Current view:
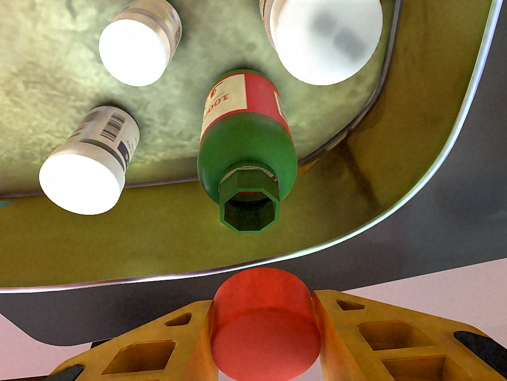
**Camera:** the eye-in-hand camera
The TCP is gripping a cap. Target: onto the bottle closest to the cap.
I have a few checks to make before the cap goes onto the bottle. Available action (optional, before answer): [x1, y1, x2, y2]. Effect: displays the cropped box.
[140, 101, 420, 381]
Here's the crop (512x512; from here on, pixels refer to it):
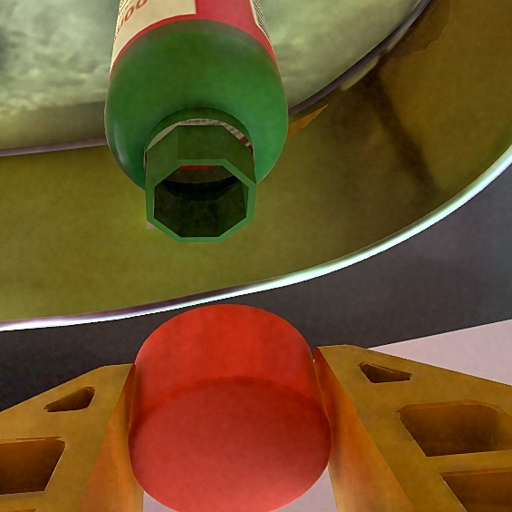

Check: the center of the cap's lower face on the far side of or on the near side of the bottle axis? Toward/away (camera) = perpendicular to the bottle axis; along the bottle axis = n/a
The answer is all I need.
Far side

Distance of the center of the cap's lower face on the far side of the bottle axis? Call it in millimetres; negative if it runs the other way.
5.1

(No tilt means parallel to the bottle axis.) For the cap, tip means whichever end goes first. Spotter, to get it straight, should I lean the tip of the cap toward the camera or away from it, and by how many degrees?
Toward the camera, 11°

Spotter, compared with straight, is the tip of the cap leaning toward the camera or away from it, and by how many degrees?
Away from the camera, 11°

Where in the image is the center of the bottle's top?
(200, 203)

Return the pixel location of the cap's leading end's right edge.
(313, 367)

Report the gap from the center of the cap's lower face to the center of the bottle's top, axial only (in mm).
33.5 mm

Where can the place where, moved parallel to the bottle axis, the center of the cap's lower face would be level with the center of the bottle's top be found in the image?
(211, 222)

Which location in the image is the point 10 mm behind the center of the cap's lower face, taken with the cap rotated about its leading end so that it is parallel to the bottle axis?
(228, 436)
